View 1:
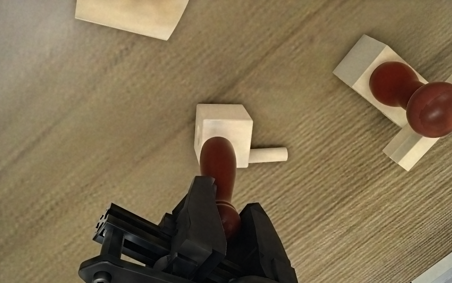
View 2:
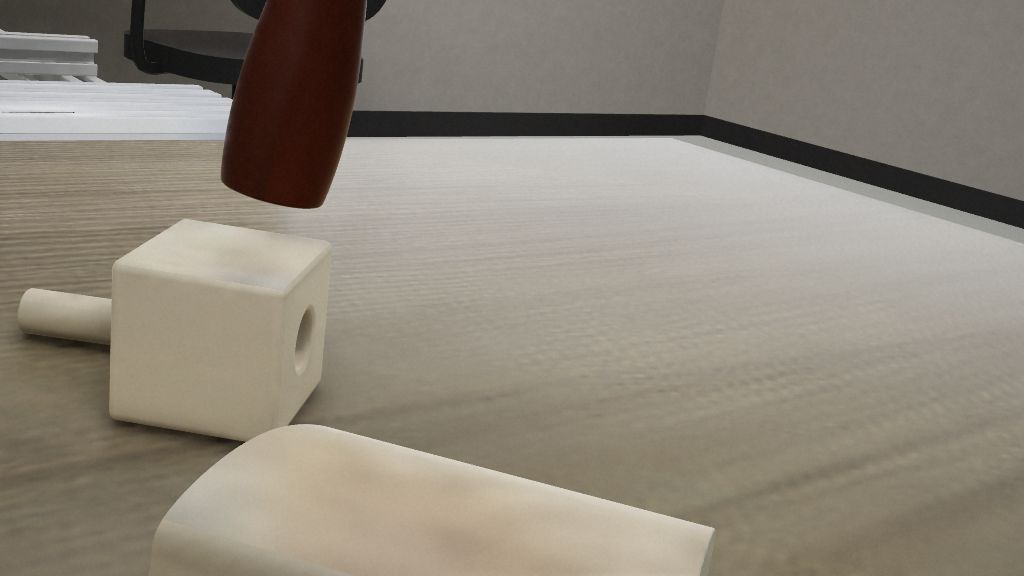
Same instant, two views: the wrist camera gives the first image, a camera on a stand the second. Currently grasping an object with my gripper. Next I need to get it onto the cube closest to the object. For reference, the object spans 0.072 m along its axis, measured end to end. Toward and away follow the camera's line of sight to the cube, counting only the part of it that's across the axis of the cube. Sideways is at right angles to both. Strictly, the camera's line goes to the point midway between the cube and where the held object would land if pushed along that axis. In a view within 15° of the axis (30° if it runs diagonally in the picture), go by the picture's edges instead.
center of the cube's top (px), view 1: (226, 145)
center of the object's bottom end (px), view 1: (217, 149)
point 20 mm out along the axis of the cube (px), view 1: (233, 161)
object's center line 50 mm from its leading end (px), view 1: (219, 205)
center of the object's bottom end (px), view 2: (271, 193)
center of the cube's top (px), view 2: (229, 248)
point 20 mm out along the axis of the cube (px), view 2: (236, 133)
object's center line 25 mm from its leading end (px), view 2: (308, 46)
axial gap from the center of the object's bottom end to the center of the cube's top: 11.4 mm
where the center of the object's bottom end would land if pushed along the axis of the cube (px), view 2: (267, 259)
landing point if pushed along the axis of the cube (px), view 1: (214, 141)
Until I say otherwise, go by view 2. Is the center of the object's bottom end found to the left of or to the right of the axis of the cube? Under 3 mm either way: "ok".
right
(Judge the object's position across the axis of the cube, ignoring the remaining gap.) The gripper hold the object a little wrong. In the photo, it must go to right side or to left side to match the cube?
Left side
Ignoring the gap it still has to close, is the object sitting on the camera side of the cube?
Yes
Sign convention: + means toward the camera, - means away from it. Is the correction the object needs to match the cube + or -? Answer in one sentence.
The correction is -.
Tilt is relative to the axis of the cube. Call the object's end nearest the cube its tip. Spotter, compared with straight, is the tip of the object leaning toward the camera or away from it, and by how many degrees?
Toward the camera, 2°
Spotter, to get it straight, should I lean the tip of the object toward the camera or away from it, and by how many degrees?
Away from the camera, 2°
